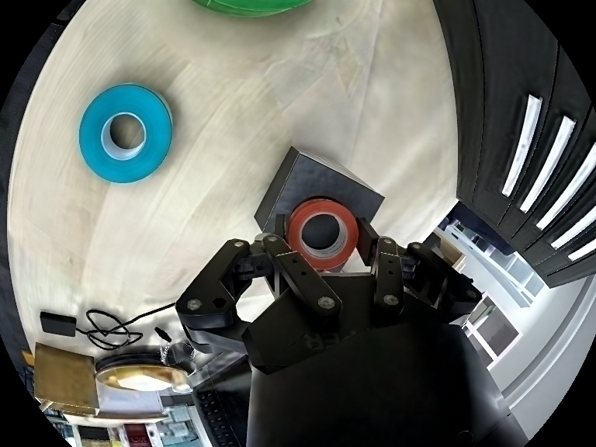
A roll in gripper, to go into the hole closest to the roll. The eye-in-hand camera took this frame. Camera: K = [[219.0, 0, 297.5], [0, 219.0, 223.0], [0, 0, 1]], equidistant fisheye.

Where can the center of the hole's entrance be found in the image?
[319, 225]

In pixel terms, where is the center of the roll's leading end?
[319, 230]

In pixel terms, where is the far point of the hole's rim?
[325, 251]

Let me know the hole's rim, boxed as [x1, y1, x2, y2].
[289, 195, 350, 252]

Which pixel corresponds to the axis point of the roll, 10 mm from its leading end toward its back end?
[321, 233]

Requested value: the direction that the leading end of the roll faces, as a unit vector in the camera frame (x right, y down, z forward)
[-0.05, -0.17, 0.98]

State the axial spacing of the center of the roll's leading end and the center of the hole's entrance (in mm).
13.9

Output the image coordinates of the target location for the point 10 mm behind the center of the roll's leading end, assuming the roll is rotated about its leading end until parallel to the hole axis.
[321, 235]

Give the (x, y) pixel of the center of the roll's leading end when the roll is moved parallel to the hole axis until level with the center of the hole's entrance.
[318, 224]

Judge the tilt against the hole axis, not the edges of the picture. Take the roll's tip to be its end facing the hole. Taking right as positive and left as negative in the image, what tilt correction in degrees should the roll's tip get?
6°

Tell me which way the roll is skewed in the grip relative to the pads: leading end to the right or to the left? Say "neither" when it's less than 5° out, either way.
neither

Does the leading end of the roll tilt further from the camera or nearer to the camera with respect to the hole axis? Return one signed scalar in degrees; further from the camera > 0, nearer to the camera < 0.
9

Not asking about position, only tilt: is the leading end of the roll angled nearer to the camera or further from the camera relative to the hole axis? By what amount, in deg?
9° further

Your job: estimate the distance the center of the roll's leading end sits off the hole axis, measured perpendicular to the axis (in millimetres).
1.4
